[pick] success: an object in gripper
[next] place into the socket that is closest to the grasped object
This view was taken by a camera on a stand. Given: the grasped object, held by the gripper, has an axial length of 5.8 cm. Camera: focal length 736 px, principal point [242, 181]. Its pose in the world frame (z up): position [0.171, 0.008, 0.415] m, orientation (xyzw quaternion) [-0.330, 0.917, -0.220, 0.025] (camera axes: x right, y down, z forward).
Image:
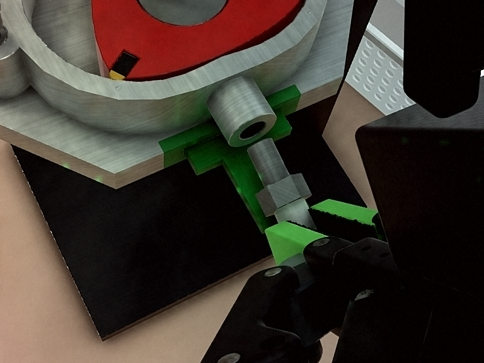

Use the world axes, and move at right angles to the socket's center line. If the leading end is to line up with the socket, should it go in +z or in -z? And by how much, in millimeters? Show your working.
Move right ≈ 0.5 mm, along [-0.38, -0.86, 0.34]
Move away from the camera ≈ -0.1 mm, along [-0.12, -0.32, -0.94]
z: 0.5 × 0.34 + -0.1 × -0.94 = 0.3 mm
Answer: +z, 0.3 mm

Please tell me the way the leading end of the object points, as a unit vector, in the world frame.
[0.89, -0.41, 0.19]

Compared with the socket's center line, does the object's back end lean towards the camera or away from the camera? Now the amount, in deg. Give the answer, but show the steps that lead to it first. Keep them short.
If it were straight, the object would be seen about 70° from end-on
It's seen about 79° from end-on
Its back end leans 79 - 70 = 9° away from the camera, so its leading end points towards the camera
Answer: away, 9°

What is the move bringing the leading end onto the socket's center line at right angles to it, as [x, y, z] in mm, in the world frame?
[-0.2, -0.4, 0.2]

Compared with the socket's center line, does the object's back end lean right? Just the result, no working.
no

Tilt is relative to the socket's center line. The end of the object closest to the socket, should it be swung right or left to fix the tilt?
It should be swung left.

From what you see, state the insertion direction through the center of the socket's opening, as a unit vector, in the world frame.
[0.92, -0.39, 0.02]
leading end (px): [258, 143]
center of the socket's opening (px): [252, 130]
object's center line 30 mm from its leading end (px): [295, 218]
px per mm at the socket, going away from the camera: 1.0
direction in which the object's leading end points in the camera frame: [-0.42, -0.89, 0.15]
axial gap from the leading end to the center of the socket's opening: 5.6 mm
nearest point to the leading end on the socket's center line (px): [260, 143]
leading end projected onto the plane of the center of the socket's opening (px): [251, 131]
